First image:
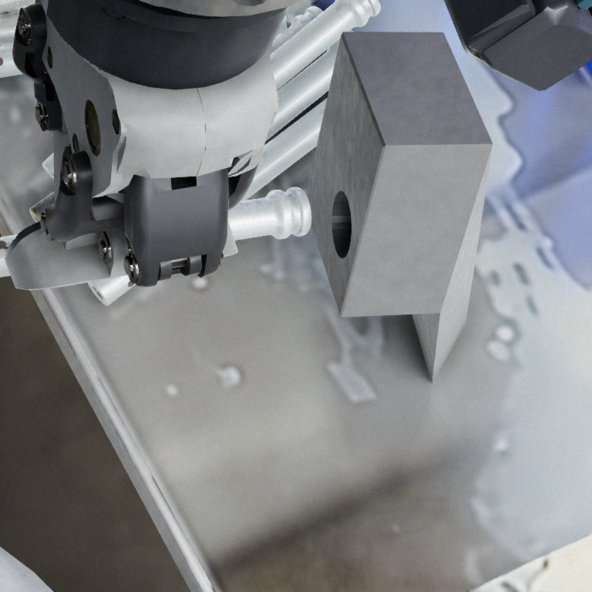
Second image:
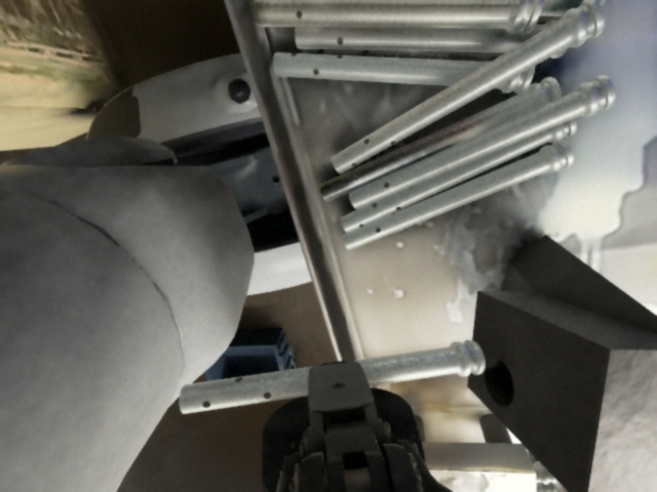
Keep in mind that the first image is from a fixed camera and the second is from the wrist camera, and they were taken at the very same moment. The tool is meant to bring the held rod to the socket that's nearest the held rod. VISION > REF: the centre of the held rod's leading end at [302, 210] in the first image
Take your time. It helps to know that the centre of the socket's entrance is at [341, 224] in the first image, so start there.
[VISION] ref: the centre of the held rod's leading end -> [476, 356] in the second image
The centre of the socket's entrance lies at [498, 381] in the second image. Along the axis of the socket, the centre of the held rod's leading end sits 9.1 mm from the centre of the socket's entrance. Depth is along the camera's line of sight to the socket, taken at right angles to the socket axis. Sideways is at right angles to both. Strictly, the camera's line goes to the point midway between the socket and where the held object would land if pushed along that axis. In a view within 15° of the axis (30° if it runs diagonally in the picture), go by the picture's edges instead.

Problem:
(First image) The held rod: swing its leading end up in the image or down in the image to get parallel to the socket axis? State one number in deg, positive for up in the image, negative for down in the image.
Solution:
-7

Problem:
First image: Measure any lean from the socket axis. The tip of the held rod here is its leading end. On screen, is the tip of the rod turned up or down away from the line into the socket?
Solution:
up
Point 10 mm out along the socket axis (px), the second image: [476, 381]
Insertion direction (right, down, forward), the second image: [0.99, 0.04, 0.10]

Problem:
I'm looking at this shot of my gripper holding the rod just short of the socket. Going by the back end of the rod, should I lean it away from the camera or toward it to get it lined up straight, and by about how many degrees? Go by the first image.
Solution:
Away from the camera, 6°

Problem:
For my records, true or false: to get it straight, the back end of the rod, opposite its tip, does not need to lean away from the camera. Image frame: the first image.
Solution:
False
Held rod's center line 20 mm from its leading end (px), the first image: [240, 220]
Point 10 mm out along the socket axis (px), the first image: [308, 225]
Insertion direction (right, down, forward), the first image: [0.96, -0.04, 0.26]

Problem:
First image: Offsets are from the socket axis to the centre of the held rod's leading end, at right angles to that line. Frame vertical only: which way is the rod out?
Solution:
Toward the top

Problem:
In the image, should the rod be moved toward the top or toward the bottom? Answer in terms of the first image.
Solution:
Bottom
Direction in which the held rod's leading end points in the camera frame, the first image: [0.92, -0.16, 0.36]
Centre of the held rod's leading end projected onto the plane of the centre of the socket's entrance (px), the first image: [331, 210]

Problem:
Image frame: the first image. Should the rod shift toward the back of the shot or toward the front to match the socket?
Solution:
Toward the front

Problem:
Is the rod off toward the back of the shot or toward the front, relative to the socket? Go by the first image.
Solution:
Toward the back
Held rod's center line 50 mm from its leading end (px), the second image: [366, 372]
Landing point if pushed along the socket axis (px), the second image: [495, 356]

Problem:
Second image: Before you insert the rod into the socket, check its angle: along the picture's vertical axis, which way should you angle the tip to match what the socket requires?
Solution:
Down
